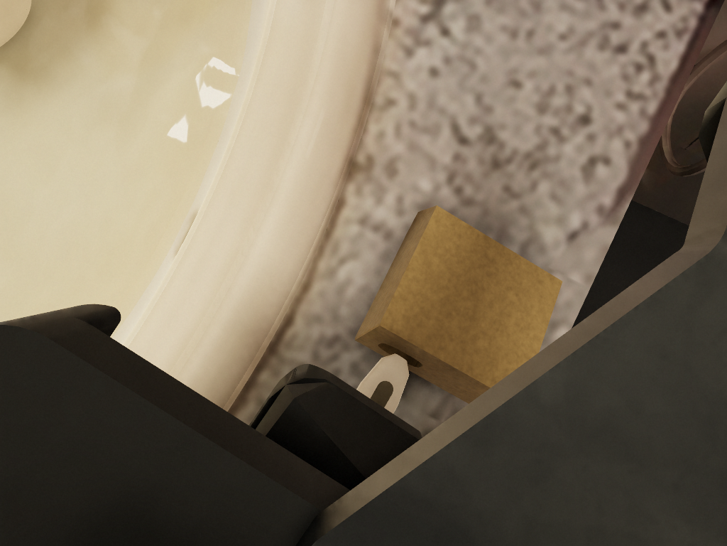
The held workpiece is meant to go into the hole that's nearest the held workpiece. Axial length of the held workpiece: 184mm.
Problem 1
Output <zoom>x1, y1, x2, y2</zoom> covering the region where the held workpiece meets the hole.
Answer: <zoom>360, 300, 460, 400</zoom>
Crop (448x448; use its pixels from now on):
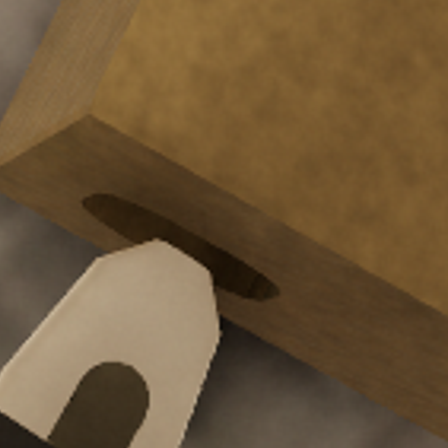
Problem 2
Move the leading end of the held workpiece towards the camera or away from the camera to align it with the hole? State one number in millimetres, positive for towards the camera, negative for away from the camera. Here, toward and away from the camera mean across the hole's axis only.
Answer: -7.3
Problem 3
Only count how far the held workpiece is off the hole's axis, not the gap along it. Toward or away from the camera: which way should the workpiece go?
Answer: Away from the camera
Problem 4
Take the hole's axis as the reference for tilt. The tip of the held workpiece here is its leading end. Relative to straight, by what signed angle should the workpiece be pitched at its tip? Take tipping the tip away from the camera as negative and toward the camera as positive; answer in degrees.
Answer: -6°
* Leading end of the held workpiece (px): [182, 256]
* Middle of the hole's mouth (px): [180, 247]
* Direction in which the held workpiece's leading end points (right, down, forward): [0.52, -0.81, 0.26]
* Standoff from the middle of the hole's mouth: 2.5 mm
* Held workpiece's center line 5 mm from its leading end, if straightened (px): [150, 326]
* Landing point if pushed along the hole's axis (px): [197, 222]
